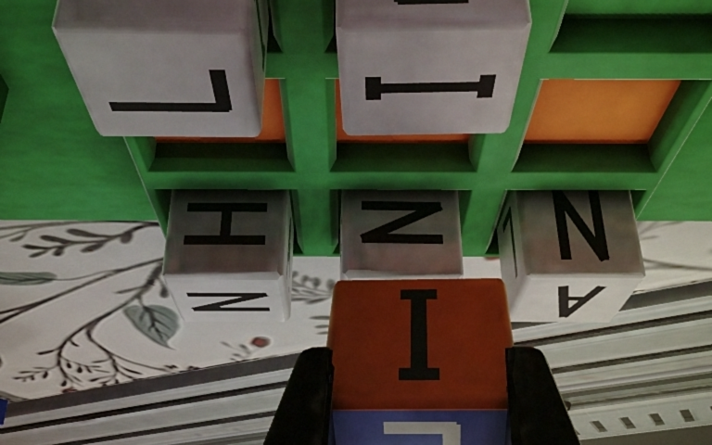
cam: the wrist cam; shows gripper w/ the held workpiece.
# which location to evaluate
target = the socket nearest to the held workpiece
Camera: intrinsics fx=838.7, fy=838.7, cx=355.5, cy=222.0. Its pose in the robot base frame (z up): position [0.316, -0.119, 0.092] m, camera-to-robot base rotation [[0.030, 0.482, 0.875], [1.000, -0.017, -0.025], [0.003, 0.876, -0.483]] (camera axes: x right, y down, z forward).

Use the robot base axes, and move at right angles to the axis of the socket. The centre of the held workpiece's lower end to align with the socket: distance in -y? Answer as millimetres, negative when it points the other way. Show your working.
Move right ≈ -0.6 mm, along [-0.05, 1.00, 0.00]
Move away from the camera ≈ 5.9 mm, along [1.00, 0.05, 0.00]
y: -0.6 × 1.0 + 5.9 × 0.05 = -0.3 mm
Final answer: 0.3

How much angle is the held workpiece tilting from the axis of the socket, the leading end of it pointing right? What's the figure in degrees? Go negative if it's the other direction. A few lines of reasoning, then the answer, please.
Leading end at (420, 337)
10 mm back along its center line: (420, 397)
If it were straight, that would be at (423, 417)
The difference has a component of 2.2 px left
At about 8.65 px/mm, that's 2.2 / 8.65 = 0.3 mm
Its rear end leans asin(0.3 / 10) = 2° that way, so its leading end points right
Final answer: 2

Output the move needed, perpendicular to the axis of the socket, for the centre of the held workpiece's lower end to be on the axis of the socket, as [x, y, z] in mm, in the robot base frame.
[5.9, -0.3, 0.0]

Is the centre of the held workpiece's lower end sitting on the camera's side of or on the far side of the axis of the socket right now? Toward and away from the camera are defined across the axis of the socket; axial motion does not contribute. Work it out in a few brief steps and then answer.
Leading end at (420, 337), socket at (407, 129)
Gap along the axis ≈ 35.3 mm
Pushed straight in, it lands at (410, 106)
Its miss has a component of 23.8 px towards the camera
Scale that way ≈ 4.01 px/mm
Offset = 23.8 / 4.01 = 5.9 mm
Final answer: camera's side

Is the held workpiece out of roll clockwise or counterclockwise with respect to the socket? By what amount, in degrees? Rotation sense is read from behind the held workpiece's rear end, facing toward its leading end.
5° counterclockwise

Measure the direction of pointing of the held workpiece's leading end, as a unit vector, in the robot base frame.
[0.44, 0.05, -0.90]

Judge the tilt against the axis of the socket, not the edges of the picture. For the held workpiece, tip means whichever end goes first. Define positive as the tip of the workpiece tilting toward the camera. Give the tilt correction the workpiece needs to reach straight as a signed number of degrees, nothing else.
26

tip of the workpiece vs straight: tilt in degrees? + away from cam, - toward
+26°

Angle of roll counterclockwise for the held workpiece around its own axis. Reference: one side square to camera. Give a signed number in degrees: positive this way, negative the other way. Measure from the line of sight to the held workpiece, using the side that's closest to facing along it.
1

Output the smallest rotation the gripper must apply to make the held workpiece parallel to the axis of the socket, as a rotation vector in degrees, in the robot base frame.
[-3, 26, 0]
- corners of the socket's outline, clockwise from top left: (327, 80), (497, 80), (475, 171), (330, 171)
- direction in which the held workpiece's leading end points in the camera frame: [0.06, -0.57, 0.82]
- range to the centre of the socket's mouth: 12.7 cm
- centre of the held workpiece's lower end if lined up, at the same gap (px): (416, 353)
